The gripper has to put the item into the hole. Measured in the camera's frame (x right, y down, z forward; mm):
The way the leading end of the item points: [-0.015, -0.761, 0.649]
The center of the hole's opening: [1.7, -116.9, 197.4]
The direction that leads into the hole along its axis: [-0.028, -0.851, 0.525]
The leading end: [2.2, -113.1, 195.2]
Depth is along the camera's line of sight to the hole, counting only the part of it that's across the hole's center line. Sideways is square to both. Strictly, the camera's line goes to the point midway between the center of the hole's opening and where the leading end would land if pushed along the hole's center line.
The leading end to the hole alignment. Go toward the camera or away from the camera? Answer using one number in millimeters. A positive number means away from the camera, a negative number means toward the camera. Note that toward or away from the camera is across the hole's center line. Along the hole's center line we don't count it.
0
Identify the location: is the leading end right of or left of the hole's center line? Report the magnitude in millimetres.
0 mm
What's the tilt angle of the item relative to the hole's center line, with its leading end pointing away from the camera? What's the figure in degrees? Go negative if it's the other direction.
9
